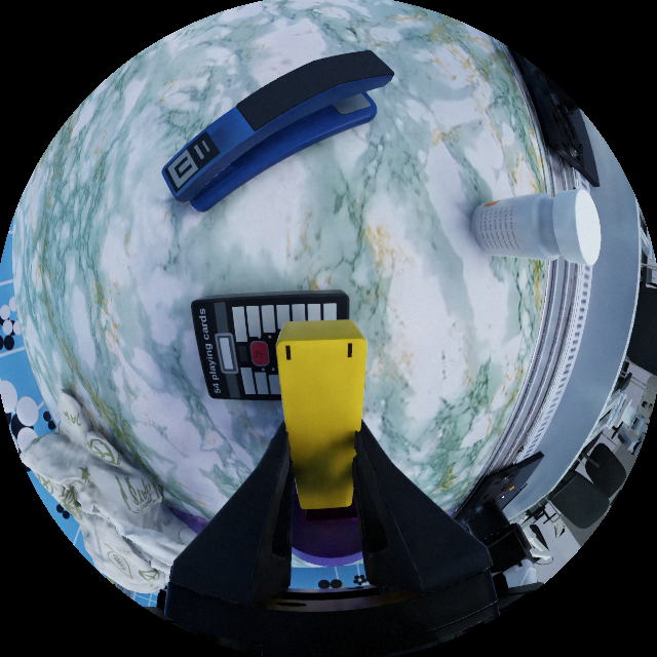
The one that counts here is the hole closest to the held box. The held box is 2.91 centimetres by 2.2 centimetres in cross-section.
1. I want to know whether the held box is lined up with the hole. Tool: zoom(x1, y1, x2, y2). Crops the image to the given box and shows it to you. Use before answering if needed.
zoom(220, 330, 460, 570)
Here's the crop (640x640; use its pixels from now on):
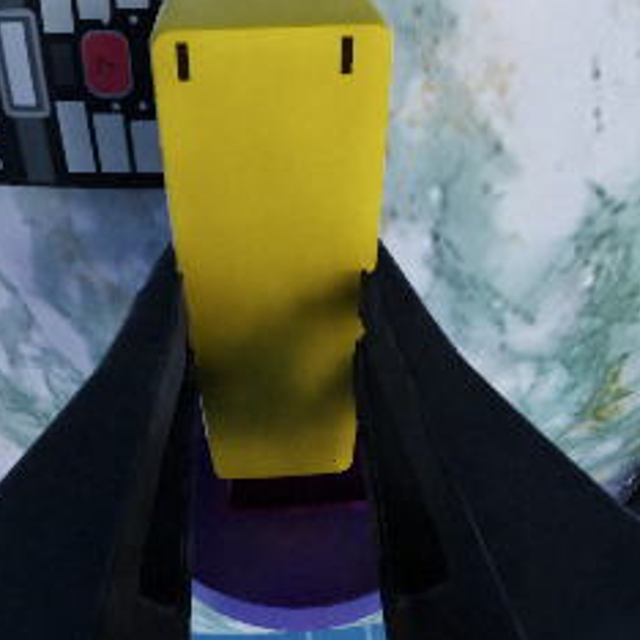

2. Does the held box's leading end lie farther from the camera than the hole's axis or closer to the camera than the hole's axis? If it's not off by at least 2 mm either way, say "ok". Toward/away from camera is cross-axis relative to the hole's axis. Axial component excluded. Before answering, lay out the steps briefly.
Leading end at x=280, y=438, hole at x=297, y=461
Gap along the axis ≈ 6.1 mm
Pushed straight in, it lands at x=280, y=451
Its miss has a component of 10.2 px farther from the camera
Scale that way ≈ 3.45 px/mm
Offset = 10.2 / 3.45 = 3.0 mm
So: Farther

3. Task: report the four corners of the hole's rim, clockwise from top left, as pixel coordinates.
x=226, y=422, x=359, y=414, x=375, y=498, x=227, y=509

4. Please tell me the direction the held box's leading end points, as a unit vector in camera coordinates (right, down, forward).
[0.01, 0.95, 0.31]

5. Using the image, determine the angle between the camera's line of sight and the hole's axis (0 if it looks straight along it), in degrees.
30°

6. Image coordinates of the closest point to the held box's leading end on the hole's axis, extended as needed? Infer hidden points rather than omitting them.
x=297, y=448

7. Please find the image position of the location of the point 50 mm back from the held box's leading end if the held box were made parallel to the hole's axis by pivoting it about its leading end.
x=274, y=291

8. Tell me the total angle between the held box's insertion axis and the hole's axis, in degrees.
1°
